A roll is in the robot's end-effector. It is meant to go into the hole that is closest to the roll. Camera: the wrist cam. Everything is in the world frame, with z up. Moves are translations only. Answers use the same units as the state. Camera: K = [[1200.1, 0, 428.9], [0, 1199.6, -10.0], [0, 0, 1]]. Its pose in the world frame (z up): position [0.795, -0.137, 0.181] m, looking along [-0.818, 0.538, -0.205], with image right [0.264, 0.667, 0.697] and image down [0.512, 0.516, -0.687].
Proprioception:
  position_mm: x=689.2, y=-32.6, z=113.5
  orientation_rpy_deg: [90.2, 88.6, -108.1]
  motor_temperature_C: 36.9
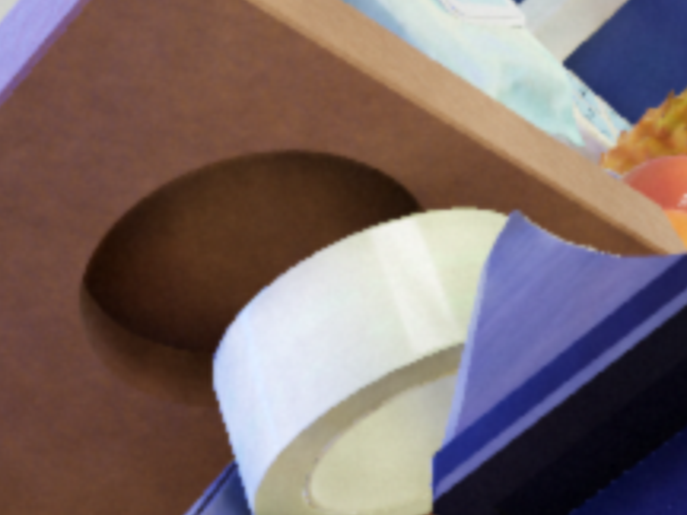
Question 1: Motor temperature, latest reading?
36.9 C
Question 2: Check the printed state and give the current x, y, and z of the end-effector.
x=689.2, y=-32.6, z=113.5
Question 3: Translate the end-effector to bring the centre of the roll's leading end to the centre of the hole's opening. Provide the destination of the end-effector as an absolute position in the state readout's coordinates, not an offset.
x=676.9, y=-40.1, z=101.6
